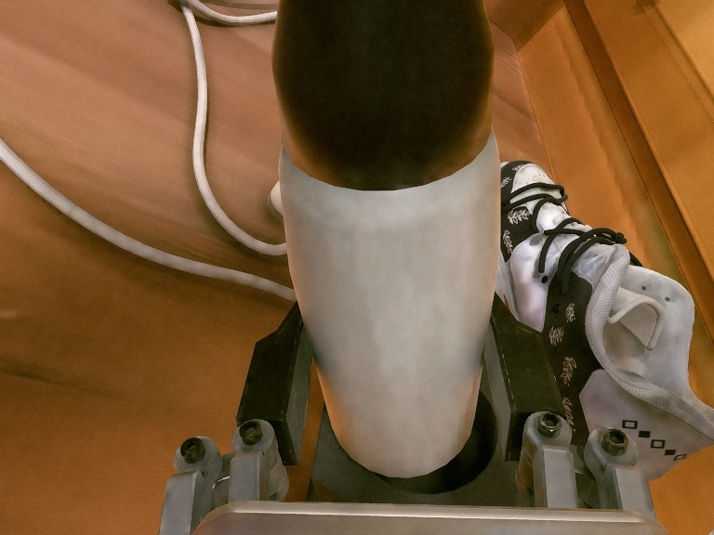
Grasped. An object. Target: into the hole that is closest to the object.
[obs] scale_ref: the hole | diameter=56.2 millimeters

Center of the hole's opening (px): (424, 424)
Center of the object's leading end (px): (401, 410)
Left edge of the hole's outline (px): (353, 424)
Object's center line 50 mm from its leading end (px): (397, 335)
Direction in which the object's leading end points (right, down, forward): [0.09, 0.67, 0.73]
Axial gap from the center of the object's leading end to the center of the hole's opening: 8.5 mm
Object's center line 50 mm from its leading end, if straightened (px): (396, 324)
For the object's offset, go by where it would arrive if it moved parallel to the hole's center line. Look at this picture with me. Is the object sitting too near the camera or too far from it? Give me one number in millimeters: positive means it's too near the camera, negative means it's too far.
-0.7 mm
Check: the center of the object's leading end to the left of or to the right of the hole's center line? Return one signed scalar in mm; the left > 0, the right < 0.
8.7
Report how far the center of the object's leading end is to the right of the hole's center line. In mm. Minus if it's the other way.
-8.7
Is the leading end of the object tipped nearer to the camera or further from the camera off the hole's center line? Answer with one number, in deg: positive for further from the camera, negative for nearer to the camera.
5
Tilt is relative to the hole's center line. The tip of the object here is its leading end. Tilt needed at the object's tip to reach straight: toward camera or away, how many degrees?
Toward, 5°
